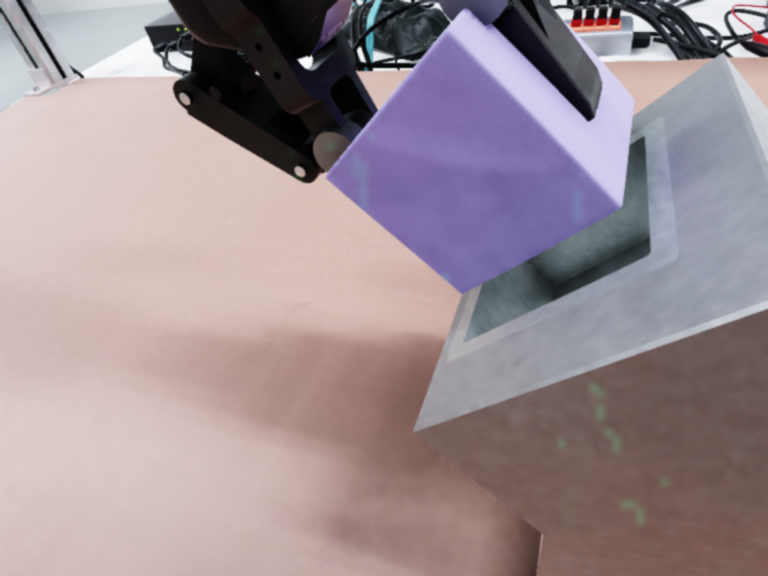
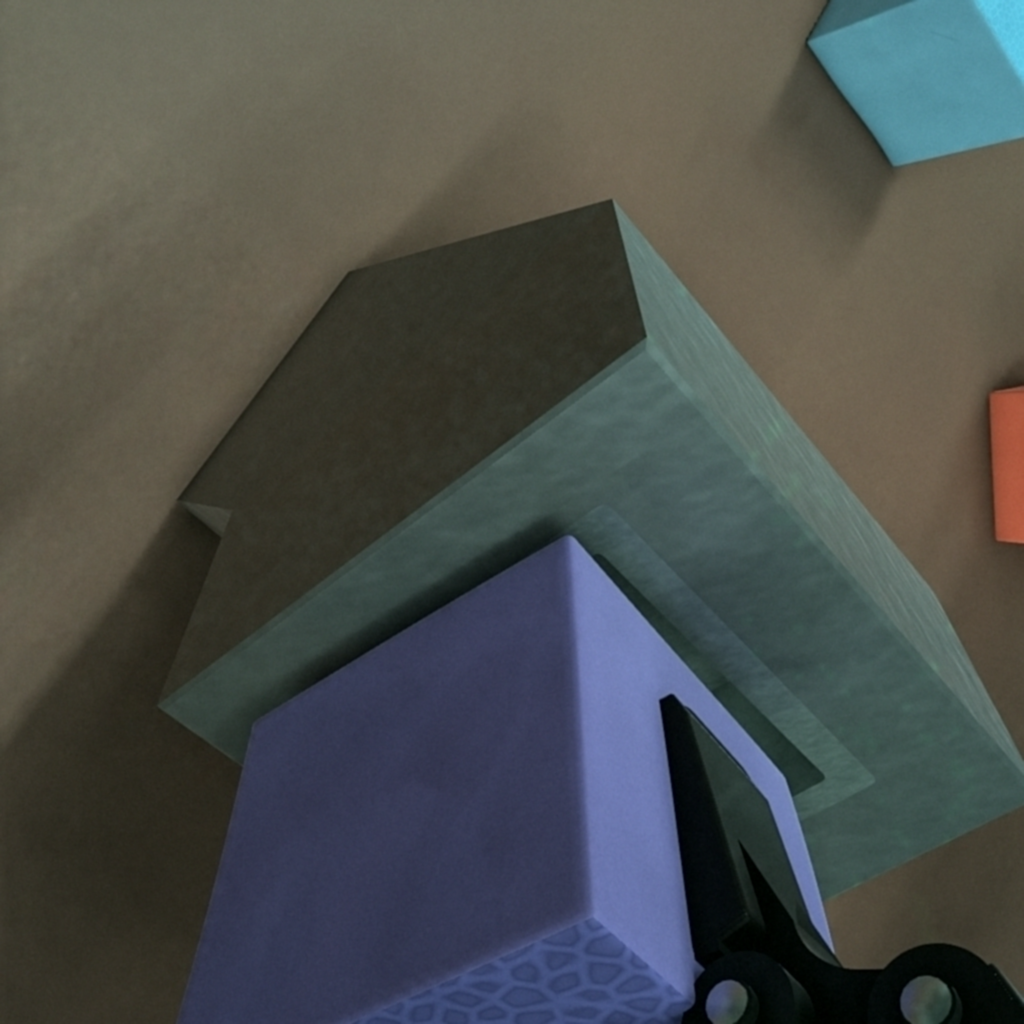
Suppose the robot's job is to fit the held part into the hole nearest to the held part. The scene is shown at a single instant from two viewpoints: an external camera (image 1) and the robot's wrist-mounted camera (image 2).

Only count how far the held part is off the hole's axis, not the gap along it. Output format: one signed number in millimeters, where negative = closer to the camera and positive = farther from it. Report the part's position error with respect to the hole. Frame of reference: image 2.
-11
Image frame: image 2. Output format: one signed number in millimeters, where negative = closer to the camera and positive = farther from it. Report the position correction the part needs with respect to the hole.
11
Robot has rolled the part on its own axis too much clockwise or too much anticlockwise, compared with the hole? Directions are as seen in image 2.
clockwise
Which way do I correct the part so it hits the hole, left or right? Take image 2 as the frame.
right
